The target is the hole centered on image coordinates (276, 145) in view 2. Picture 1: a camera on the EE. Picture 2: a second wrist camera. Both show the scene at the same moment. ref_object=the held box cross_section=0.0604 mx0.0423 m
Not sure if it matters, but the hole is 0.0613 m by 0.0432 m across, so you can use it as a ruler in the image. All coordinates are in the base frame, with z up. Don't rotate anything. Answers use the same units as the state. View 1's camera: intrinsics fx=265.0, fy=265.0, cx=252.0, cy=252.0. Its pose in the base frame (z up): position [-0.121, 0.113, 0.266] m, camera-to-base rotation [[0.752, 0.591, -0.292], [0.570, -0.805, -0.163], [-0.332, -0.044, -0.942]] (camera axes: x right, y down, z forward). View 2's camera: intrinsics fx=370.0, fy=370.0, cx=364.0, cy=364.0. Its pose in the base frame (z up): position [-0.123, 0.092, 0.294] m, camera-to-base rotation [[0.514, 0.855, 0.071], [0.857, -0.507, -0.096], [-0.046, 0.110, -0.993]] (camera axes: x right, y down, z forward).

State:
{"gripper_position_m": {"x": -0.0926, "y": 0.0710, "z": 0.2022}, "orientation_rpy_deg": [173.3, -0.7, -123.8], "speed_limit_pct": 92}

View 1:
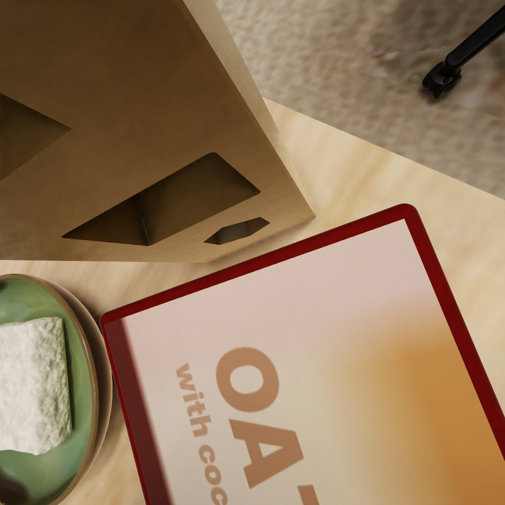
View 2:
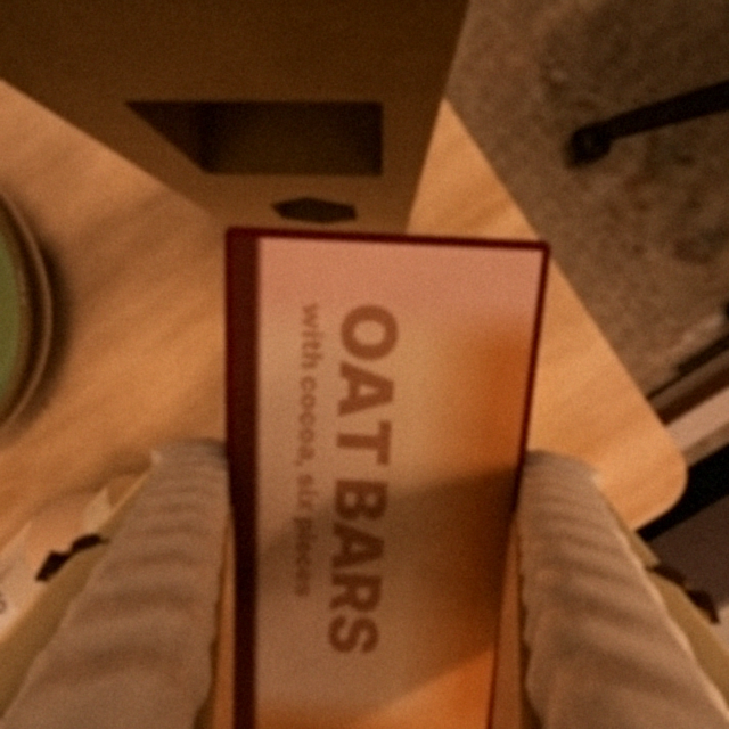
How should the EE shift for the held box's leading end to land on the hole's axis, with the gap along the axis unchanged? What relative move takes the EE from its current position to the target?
{"x": -0.0172, "y": -0.0270, "z": -0.0214}
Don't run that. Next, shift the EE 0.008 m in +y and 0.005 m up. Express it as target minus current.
{"x": 0.0000, "y": 0.0080, "z": 0.0050}
